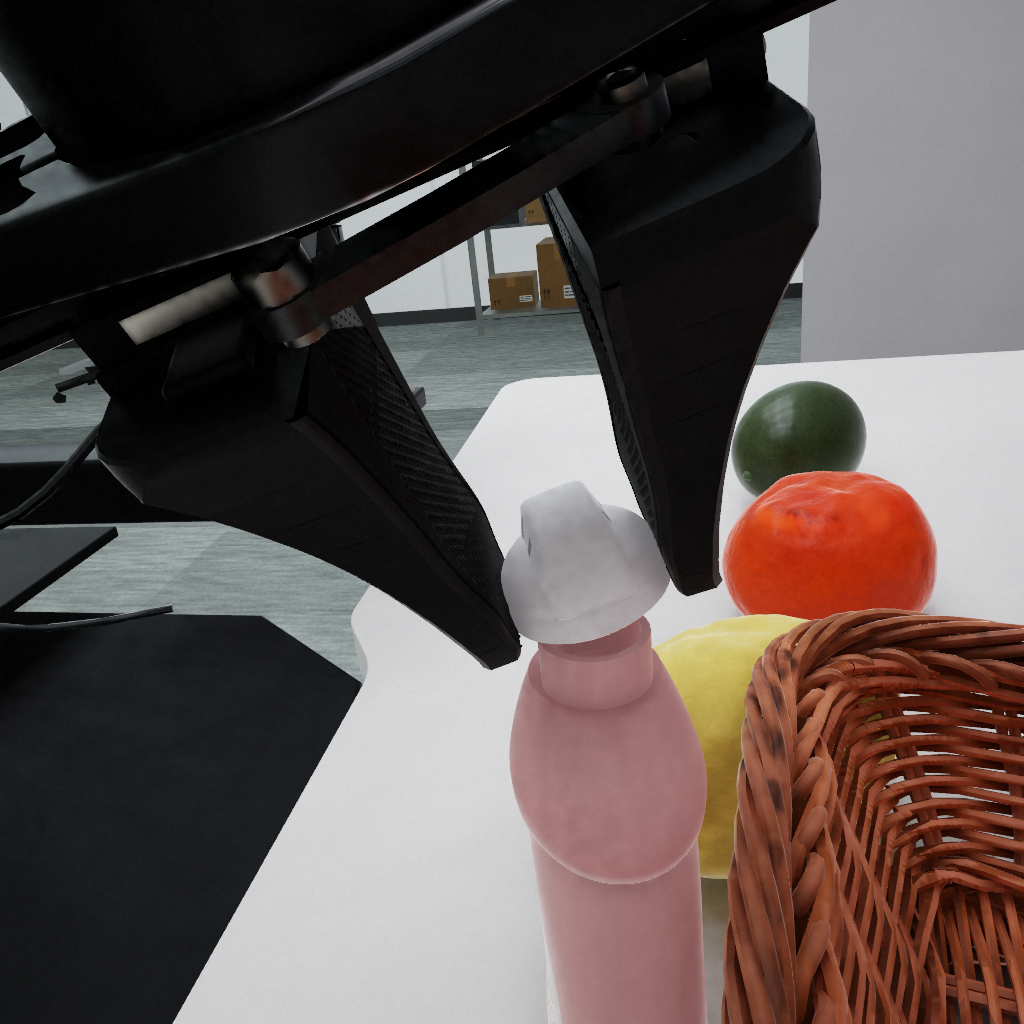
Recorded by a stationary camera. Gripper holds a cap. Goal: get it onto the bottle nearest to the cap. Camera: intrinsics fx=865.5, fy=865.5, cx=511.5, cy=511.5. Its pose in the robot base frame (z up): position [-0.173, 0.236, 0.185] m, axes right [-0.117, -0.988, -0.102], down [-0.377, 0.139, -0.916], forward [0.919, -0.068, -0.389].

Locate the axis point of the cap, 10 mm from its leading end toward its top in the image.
(571, 545)
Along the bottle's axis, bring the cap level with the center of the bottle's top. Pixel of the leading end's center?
(592, 618)
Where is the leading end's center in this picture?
(590, 594)
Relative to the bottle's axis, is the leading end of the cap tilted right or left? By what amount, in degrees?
14° right
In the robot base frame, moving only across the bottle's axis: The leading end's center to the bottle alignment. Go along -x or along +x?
-x
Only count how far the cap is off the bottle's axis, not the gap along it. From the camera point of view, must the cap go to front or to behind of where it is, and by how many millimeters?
To front, 4 mm
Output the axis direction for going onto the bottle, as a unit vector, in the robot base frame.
[0.00, 0.00, -1.00]
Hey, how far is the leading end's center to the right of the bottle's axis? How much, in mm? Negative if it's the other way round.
0
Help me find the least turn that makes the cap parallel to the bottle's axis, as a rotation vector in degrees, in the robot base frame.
[14, 1, 0]
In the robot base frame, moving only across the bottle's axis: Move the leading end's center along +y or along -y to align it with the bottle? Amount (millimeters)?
1 mm +y
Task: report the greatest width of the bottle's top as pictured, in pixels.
115
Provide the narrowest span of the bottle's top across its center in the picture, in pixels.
60
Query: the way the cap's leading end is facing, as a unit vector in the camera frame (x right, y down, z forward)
[0.34, 0.84, 0.42]
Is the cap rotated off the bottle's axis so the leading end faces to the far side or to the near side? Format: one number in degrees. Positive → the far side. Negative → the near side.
4
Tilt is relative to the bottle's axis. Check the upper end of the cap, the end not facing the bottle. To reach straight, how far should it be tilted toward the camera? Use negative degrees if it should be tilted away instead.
-4°
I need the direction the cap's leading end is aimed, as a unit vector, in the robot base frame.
[0.02, -0.25, -0.97]
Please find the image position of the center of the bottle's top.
(593, 630)
